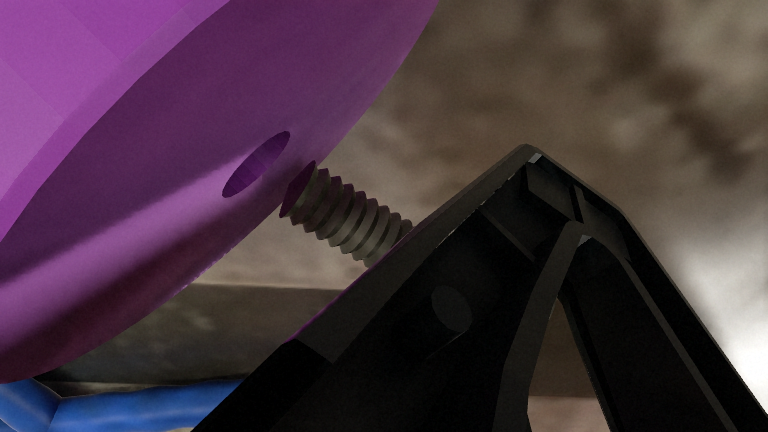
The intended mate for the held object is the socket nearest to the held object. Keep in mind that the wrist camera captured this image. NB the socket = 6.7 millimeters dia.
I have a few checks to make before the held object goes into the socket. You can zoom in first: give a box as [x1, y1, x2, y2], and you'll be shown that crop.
[150, 70, 400, 320]
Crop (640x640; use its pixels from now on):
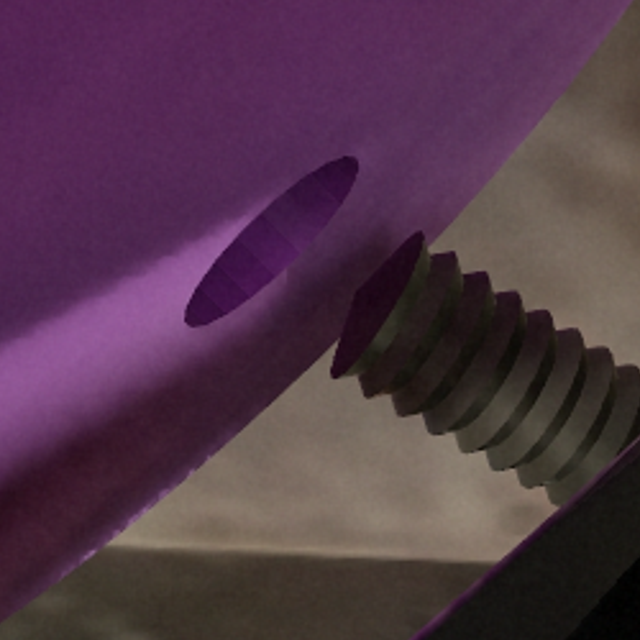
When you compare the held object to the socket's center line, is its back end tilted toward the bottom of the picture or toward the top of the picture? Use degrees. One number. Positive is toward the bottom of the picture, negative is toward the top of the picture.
-14
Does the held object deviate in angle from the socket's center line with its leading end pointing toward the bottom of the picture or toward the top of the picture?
Down
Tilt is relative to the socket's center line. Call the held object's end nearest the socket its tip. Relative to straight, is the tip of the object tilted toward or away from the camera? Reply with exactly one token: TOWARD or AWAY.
TOWARD
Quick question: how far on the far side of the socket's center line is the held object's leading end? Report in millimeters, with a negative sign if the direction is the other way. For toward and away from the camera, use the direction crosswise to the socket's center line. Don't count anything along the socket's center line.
6.7
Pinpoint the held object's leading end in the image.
[355, 291]
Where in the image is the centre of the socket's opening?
[274, 242]
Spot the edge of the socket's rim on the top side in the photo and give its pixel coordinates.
[358, 159]
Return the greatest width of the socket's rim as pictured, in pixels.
236 px
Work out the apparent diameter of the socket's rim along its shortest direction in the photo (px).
57 px
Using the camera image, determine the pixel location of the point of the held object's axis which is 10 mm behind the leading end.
[595, 435]
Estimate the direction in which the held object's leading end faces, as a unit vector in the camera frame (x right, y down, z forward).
[-0.80, -0.49, -0.34]
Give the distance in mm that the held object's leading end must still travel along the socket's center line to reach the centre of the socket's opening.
1.5 mm
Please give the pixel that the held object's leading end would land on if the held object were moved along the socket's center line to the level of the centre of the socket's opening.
[324, 261]
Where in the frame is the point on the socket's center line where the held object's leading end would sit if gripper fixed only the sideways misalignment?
[310, 278]
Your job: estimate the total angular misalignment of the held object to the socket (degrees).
23°
